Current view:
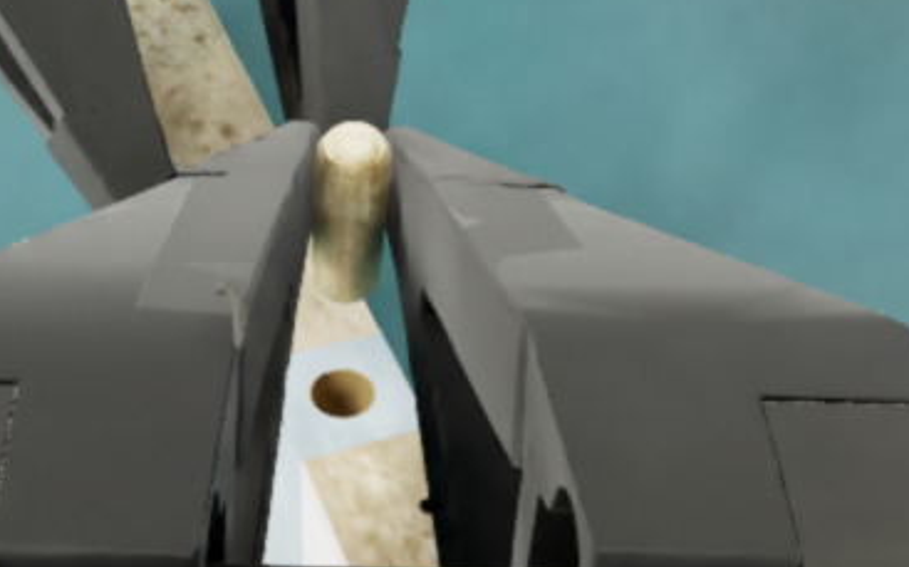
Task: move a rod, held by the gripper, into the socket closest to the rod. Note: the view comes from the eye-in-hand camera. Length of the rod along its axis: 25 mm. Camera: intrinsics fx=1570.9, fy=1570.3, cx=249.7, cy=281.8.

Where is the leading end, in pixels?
[344, 281]

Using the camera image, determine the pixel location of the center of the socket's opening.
[342, 393]

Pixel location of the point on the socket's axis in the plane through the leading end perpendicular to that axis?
[343, 293]

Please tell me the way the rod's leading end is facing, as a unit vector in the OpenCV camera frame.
[0.01, 0.57, 0.82]

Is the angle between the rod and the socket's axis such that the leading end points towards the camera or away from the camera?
away

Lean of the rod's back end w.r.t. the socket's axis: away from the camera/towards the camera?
towards

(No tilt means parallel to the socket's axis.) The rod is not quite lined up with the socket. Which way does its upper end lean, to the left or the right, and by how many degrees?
To the right, 2°

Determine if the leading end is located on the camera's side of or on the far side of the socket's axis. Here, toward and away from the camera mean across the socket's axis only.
far side

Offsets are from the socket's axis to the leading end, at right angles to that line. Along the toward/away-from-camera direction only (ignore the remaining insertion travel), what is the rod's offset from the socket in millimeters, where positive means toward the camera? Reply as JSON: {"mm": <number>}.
{"mm": -2.1}

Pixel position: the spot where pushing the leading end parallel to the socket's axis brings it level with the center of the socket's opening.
[343, 380]

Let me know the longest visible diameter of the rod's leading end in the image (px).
68 px

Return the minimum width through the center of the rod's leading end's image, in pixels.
56 px
